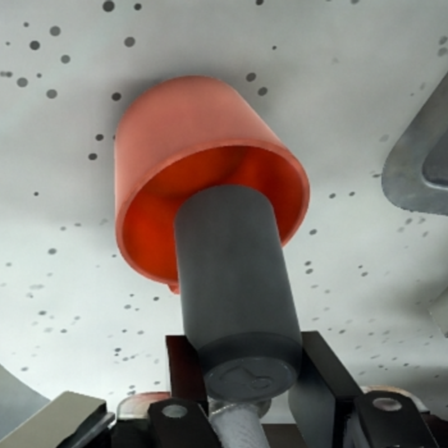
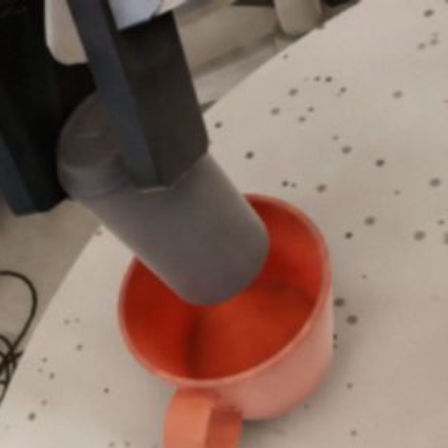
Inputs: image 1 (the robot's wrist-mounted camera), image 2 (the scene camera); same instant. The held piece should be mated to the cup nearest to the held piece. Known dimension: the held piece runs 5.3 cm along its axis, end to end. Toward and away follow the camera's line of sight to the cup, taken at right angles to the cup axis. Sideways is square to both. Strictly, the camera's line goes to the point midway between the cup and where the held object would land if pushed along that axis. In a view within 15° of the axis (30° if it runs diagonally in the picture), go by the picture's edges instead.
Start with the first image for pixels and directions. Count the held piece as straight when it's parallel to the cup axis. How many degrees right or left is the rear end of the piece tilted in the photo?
8.8° left.
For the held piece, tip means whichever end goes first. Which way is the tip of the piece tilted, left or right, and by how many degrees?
Right, 8.8 degrees
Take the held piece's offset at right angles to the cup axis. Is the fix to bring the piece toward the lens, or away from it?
Away from the lens, 4.3 mm.
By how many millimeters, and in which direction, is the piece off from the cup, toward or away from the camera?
4.3 mm toward the camera
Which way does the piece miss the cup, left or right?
right
